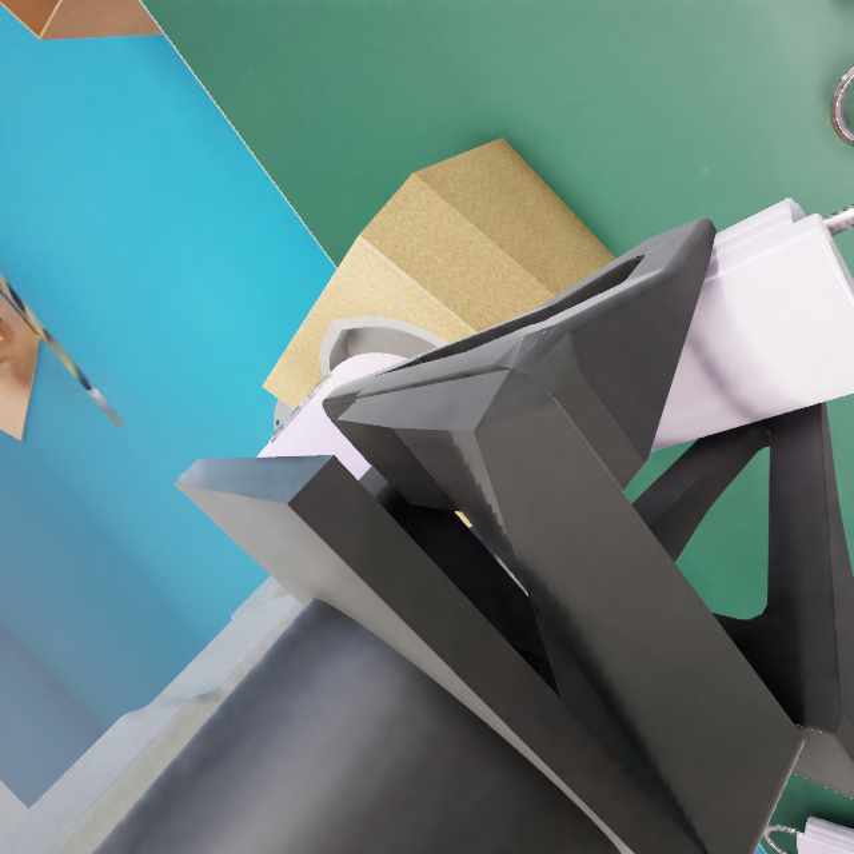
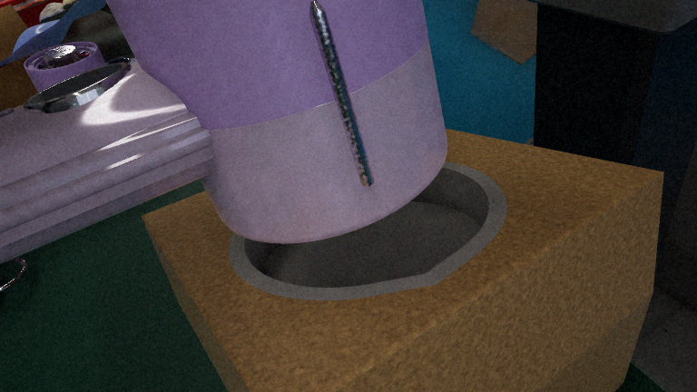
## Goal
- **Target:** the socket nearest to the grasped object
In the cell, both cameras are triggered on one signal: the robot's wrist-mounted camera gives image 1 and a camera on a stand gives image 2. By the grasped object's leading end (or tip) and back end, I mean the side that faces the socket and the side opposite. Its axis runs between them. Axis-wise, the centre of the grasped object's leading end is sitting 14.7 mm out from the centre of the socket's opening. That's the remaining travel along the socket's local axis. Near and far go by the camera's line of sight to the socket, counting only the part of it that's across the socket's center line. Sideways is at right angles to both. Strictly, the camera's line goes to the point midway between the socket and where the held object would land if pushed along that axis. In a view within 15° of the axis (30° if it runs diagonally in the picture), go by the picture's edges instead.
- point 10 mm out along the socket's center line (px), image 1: [396, 415]
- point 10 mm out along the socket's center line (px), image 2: [356, 180]
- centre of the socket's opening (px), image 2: [363, 212]
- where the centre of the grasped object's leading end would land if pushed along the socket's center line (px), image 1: [419, 396]

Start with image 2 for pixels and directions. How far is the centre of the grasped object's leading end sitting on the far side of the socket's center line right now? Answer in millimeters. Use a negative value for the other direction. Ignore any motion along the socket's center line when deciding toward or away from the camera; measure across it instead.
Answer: -0.1

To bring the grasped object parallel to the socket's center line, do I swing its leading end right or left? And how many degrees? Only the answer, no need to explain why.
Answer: left, 5 deg
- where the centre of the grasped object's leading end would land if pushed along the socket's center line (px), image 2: [342, 217]
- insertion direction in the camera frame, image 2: [0.19, 0.89, 0.41]
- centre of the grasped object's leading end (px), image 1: [403, 423]
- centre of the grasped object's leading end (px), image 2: [331, 170]
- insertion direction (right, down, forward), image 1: [0.42, -0.72, 0.56]

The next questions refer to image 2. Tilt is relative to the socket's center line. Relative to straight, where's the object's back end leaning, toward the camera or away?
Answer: It's leaning toward the camera.
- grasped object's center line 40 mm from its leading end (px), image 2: [280, 22]
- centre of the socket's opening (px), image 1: [407, 397]

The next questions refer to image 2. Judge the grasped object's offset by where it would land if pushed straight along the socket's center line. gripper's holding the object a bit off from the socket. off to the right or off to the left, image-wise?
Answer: to the left

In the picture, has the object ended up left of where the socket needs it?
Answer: Yes
